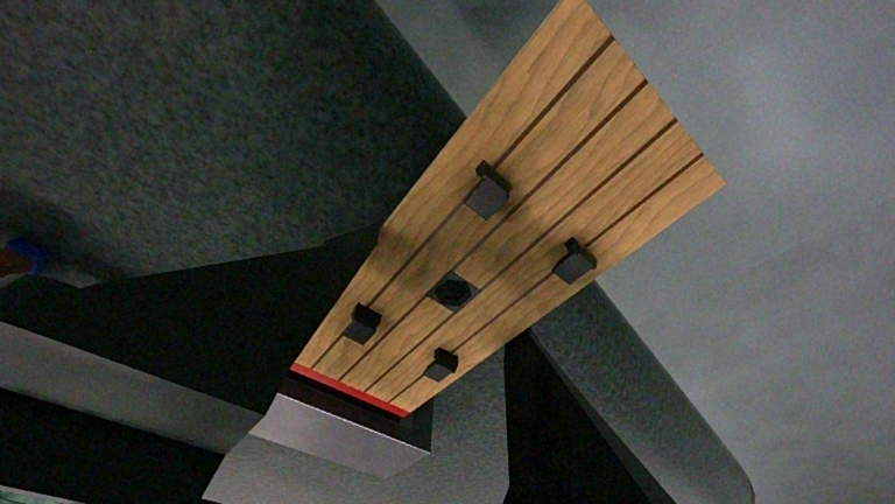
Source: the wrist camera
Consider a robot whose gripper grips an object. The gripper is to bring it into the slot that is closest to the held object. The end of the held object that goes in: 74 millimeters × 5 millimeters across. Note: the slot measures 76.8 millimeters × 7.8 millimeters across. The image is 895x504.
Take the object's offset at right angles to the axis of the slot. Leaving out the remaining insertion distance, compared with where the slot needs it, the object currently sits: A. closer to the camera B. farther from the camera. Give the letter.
A
